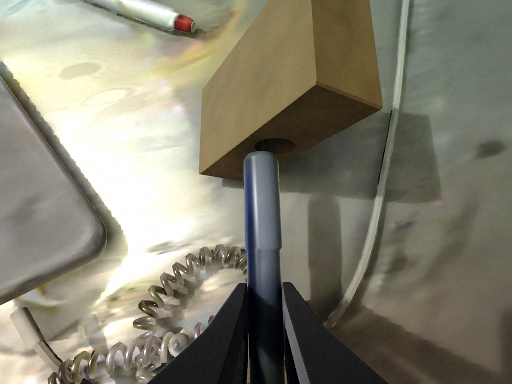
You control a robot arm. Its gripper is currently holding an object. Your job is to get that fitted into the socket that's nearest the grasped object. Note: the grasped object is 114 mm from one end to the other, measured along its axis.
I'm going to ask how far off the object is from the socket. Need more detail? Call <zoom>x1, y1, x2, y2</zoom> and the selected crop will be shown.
<zoom>190, 130, 370, 310</zoom>
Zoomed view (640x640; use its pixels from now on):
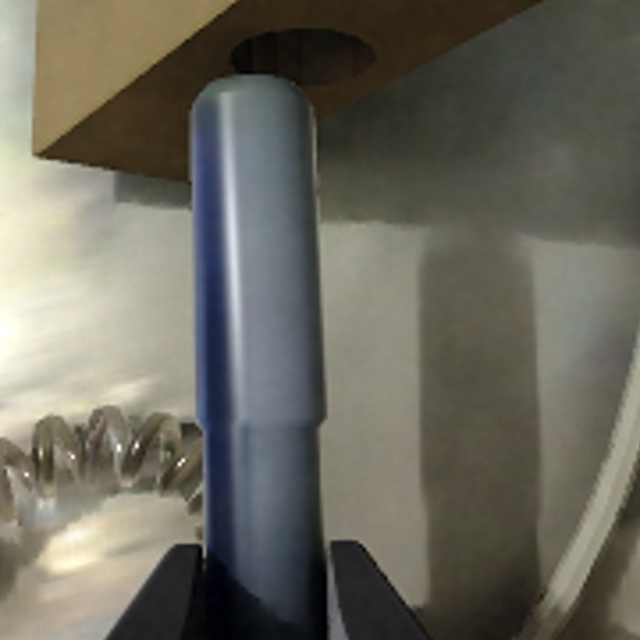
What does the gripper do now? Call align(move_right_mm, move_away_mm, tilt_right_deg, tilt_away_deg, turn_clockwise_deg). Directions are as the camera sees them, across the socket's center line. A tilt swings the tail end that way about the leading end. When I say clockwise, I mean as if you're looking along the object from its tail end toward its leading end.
align(5.4, -1.6, -1, -4, 0)
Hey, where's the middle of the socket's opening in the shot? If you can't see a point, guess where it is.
(302, 59)
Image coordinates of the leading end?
(251, 88)
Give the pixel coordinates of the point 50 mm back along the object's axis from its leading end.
(266, 582)
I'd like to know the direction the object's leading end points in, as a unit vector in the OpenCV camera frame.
[-0.03, -0.98, 0.20]
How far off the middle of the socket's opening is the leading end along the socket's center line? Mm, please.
2.5 mm
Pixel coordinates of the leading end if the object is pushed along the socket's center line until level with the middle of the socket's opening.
(251, 66)
